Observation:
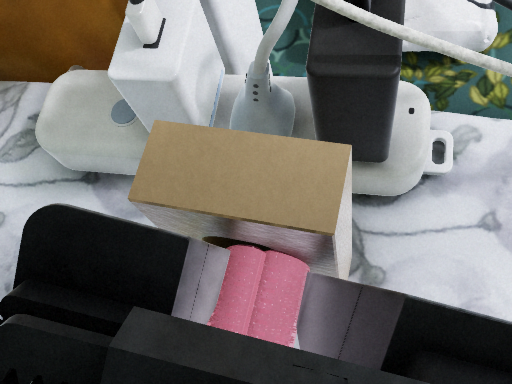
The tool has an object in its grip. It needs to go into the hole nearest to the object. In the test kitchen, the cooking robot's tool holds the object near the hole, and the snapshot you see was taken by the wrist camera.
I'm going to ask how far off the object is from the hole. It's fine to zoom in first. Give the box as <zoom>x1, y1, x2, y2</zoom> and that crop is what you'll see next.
<zoom>160, 144, 400, 384</zoom>
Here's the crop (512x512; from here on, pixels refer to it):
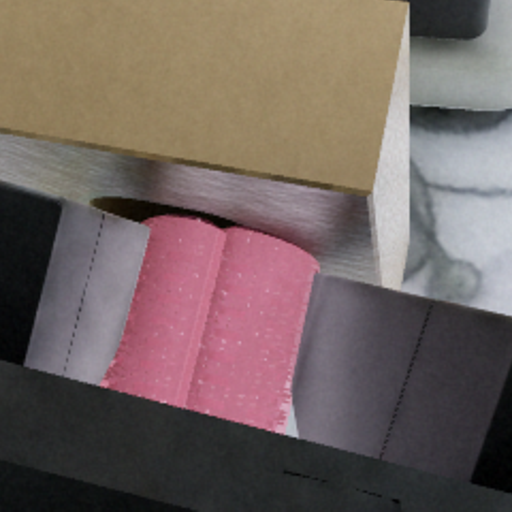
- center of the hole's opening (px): (180, 229)
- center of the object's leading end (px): (231, 242)
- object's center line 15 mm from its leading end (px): (207, 340)
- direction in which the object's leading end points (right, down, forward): [0.24, -0.90, 0.36]
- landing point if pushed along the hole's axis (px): (232, 239)

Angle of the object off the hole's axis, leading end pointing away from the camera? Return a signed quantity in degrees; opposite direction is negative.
1

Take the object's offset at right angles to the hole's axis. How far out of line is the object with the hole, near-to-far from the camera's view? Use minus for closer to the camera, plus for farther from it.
-2.1 mm

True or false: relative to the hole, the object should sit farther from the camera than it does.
True
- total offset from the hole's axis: 8.2 mm
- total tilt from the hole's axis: 1 degree
